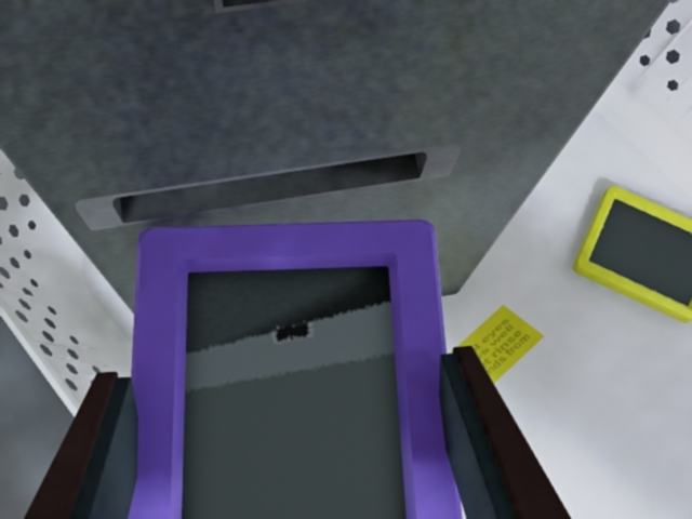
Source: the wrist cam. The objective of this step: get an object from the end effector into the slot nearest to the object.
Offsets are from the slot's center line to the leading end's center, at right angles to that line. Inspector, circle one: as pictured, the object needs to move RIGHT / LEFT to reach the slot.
Left
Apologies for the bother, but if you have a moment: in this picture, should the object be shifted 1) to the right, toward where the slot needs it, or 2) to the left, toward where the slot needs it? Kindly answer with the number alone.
2
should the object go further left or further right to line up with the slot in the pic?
further left
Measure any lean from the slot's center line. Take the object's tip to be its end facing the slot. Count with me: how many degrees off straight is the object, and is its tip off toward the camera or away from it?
5 degrees, away from the camera.
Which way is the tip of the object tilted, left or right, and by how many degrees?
Right, 8 degrees
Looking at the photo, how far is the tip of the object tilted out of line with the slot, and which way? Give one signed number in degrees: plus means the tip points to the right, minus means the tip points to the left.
8°
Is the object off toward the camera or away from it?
away
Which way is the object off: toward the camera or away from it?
Away from the camera, 10.3 mm.
